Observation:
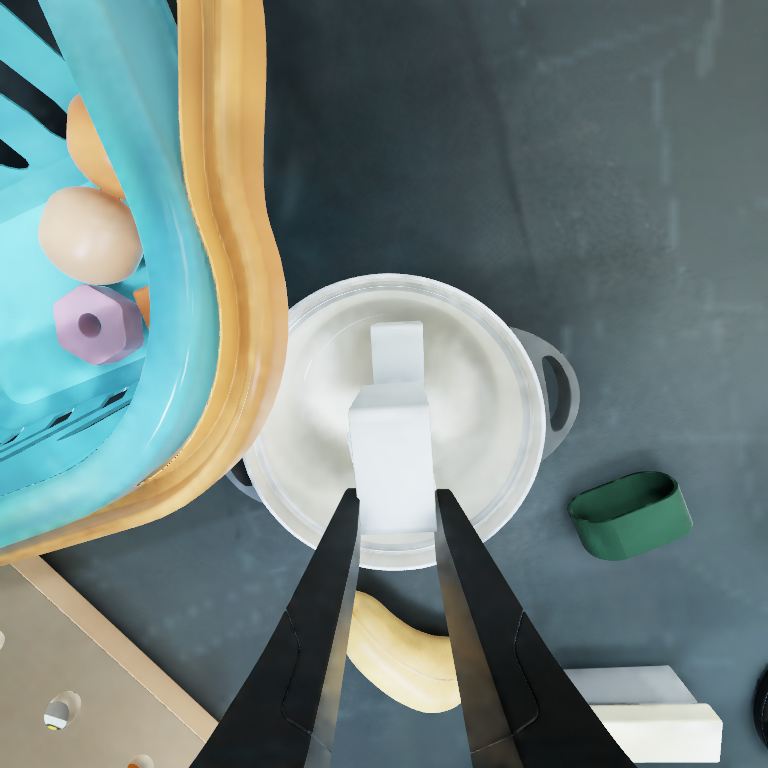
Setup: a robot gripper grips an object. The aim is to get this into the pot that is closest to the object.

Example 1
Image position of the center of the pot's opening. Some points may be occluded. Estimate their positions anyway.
(387, 433)
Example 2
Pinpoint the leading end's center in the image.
(396, 430)
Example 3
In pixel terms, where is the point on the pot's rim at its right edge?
(539, 452)
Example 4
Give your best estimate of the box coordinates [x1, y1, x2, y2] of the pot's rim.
[241, 278, 541, 567]
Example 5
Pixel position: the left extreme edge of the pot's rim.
(240, 415)
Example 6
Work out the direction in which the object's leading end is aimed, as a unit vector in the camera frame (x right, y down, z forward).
[0.05, -0.19, 0.98]
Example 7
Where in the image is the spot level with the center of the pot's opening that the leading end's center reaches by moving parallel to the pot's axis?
(396, 430)
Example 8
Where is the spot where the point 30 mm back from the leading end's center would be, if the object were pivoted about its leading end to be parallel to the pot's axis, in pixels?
(393, 462)
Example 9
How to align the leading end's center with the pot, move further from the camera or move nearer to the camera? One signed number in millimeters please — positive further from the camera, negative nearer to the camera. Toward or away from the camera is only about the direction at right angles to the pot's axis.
1.7
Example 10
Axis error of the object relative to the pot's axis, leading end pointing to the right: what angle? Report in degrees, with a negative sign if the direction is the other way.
0
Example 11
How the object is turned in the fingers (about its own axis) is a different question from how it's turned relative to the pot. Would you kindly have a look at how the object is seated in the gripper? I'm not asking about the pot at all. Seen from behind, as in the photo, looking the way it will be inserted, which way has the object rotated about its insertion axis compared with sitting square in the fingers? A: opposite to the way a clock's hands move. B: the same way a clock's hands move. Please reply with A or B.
A
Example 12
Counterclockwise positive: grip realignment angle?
-5°
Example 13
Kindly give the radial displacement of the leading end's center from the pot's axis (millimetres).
3.6 mm
